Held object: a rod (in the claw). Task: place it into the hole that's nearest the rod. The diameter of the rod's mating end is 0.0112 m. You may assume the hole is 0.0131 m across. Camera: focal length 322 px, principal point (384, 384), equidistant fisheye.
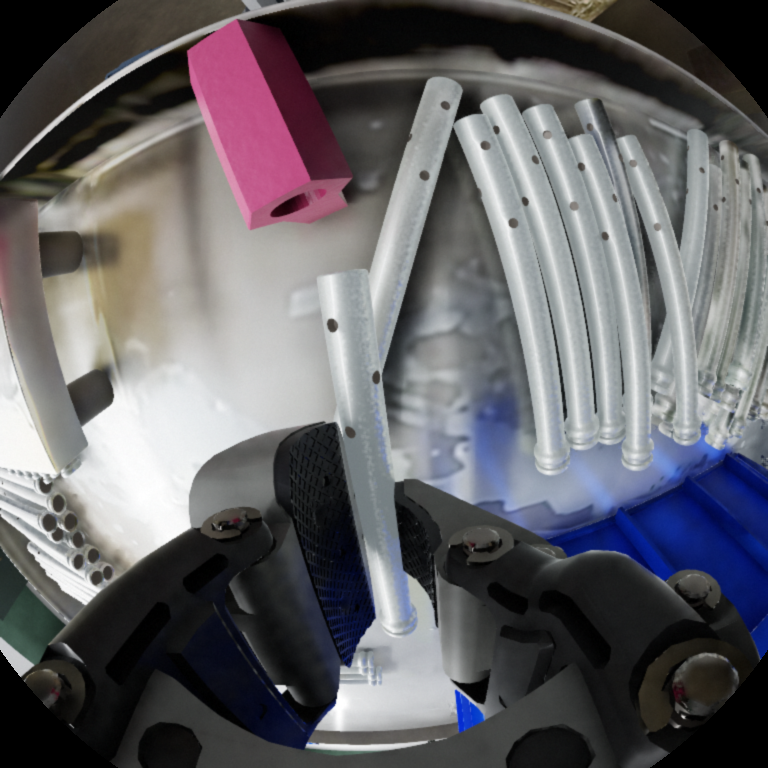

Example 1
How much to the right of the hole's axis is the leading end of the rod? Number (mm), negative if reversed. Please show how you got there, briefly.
Leading end at (342, 272), hole at (298, 203)
Gap along the axis ≈ 18.1 mm
Pushed straight in, it lands at (309, 198)
Its miss has a component of 11.9 px right
Scale that way ≈ 4.7 px/mm
Offset = 11.9 / 4.7 = 2.5 mm
Final answer: +2.5

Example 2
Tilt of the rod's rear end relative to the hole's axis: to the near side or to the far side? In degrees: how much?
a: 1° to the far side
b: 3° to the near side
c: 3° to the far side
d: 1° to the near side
b

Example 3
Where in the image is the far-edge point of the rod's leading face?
(341, 273)

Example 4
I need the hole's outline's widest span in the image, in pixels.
62 px

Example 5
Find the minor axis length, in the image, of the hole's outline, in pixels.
14 px

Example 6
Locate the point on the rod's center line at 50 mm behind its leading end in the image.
(372, 473)

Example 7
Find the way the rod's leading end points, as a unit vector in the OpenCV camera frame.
[-0.12, -0.95, -0.30]

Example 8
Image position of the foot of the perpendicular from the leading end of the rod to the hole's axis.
(331, 277)
